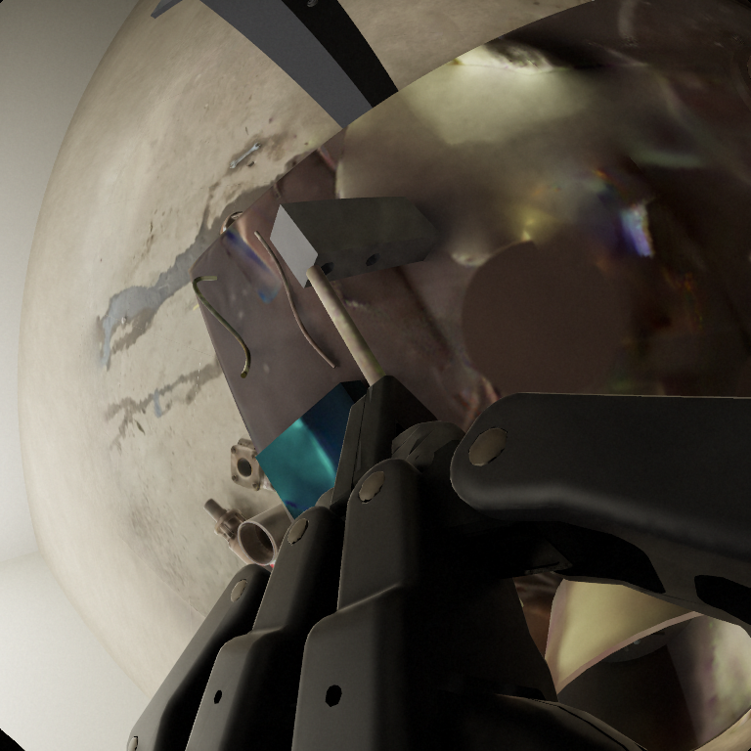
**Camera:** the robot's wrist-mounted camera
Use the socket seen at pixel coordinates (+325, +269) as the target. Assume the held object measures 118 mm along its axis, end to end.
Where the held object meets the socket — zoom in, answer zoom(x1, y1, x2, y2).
zoom(250, 240, 380, 370)
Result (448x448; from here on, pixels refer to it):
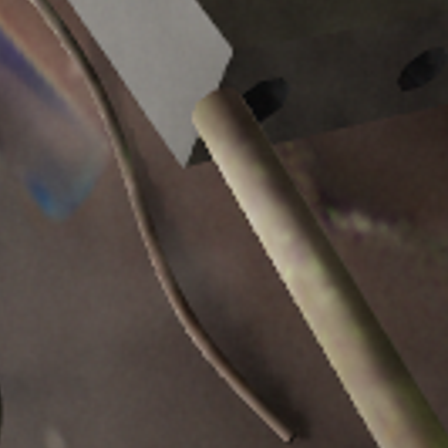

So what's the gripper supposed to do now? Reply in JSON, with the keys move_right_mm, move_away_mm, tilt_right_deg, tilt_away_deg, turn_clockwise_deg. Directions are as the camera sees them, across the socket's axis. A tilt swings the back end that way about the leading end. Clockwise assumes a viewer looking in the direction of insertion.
{"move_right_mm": 3.9, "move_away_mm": 13.3, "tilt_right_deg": 3, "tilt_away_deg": 10, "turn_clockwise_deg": 0}

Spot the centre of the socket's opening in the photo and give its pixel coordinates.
x=260, y=103

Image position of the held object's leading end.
x=217, y=108

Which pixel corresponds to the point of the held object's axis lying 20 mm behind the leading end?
x=303, y=253

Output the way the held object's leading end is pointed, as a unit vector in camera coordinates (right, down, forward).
[-0.47, -0.80, 0.38]

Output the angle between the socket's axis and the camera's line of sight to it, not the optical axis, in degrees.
60

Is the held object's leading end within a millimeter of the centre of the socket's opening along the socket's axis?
no

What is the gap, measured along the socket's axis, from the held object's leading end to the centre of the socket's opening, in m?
0.0054

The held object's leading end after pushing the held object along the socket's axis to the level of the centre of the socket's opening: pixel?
x=190, y=71
